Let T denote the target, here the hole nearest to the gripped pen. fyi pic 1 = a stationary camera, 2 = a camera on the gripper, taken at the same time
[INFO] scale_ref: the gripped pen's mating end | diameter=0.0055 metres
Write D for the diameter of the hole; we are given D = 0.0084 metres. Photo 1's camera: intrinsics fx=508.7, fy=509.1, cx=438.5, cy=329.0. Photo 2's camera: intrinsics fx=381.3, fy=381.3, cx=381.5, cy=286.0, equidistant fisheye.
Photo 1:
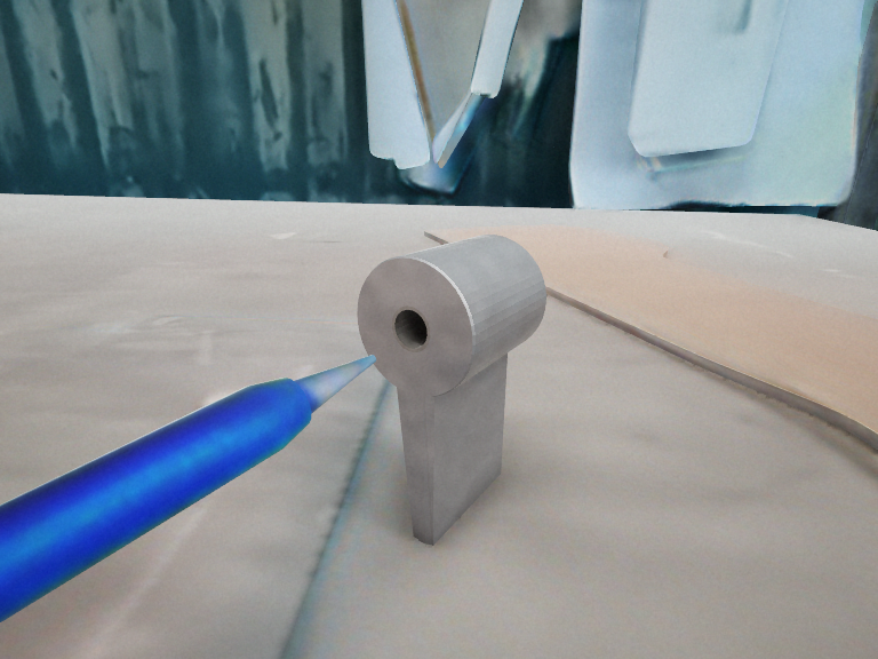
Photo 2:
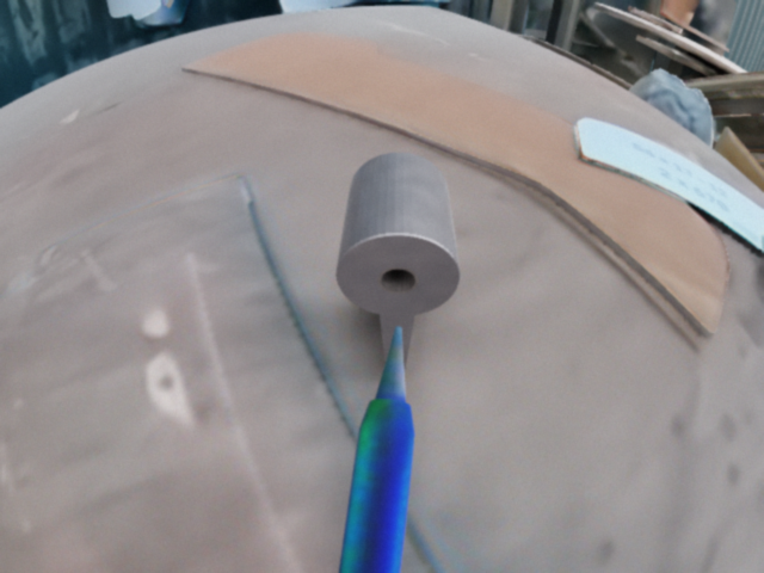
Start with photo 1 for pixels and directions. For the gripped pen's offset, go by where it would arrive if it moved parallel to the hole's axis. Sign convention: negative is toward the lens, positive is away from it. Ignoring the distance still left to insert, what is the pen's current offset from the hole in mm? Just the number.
1
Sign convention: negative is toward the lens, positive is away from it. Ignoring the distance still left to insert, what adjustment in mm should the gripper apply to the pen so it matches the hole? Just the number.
-1
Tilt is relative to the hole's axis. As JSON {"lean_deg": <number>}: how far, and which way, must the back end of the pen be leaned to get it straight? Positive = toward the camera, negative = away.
{"lean_deg": 7}
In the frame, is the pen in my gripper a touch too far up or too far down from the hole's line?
down
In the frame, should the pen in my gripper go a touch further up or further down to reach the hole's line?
up
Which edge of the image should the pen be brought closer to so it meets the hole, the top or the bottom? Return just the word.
top
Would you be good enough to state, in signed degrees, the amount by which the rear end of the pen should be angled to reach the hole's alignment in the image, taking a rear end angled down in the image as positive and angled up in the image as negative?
-3°
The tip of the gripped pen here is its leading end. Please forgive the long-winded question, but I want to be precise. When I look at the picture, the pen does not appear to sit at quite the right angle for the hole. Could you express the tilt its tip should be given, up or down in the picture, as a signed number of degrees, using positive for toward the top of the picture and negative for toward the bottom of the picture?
-3°
